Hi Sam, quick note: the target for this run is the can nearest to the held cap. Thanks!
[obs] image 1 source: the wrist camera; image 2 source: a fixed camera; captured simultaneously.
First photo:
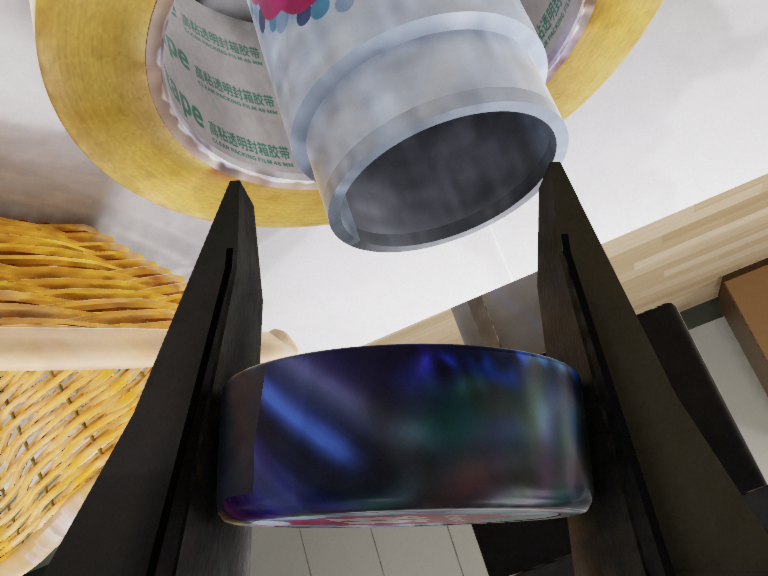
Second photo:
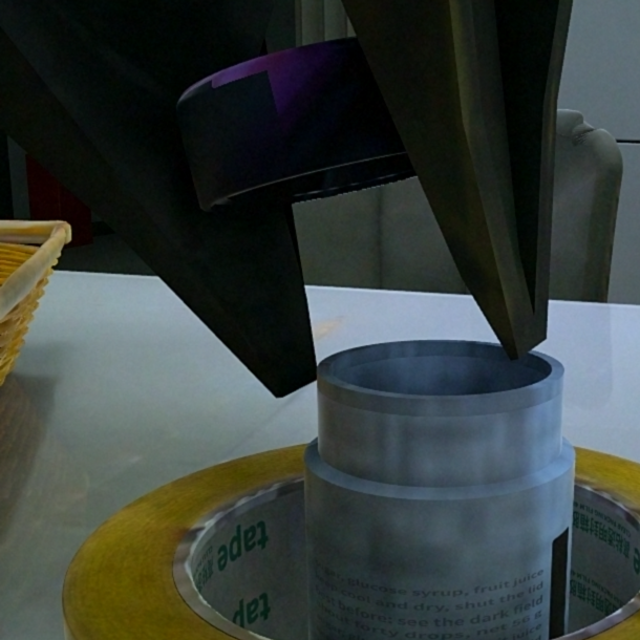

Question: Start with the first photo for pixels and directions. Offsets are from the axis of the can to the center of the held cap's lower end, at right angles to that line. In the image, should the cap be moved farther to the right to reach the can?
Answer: Yes
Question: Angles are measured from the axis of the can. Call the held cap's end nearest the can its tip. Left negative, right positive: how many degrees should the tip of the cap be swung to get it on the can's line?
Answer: -15.9°
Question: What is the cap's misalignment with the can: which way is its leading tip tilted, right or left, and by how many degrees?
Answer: Right, 15.9 degrees
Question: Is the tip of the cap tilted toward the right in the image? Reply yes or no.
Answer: yes
